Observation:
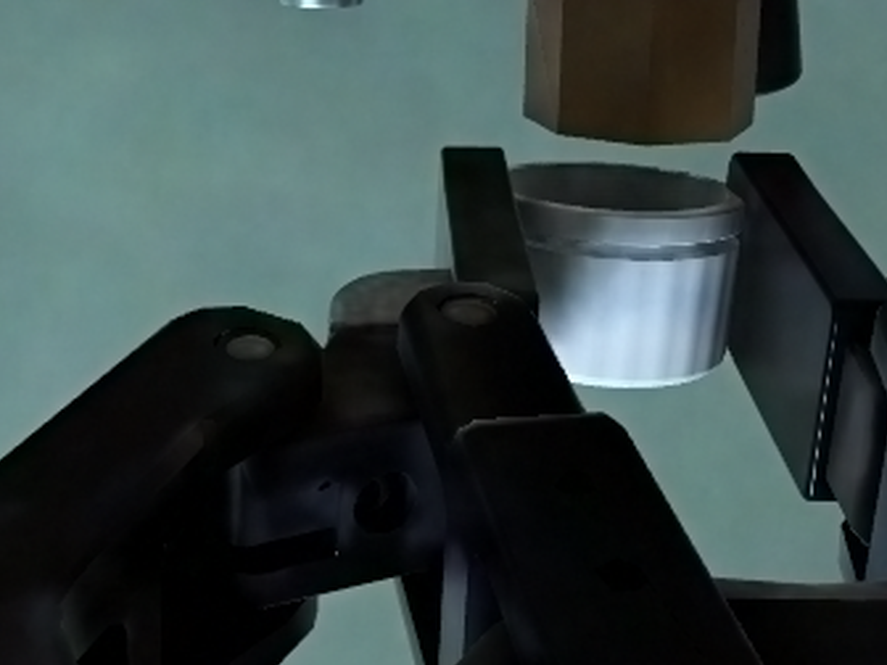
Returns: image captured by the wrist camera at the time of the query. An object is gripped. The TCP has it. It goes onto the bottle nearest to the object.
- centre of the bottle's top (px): (637, 119)
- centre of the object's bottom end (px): (611, 185)
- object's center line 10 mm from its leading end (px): (606, 271)
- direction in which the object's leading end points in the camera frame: [0.04, -0.99, -0.13]
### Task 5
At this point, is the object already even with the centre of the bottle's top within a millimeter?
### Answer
no
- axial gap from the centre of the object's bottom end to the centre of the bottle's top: 8.7 mm
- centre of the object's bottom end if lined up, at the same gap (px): (633, 196)
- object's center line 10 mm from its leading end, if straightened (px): (608, 269)
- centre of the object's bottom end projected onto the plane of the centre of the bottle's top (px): (615, 111)
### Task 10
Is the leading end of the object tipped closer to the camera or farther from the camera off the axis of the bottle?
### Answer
farther
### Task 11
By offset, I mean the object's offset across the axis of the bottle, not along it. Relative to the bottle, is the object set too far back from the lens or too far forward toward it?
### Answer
Too far back from the lens, 4.1 mm.
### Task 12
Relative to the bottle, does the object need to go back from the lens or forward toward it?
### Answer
Forward toward the lens, 4.1 mm.
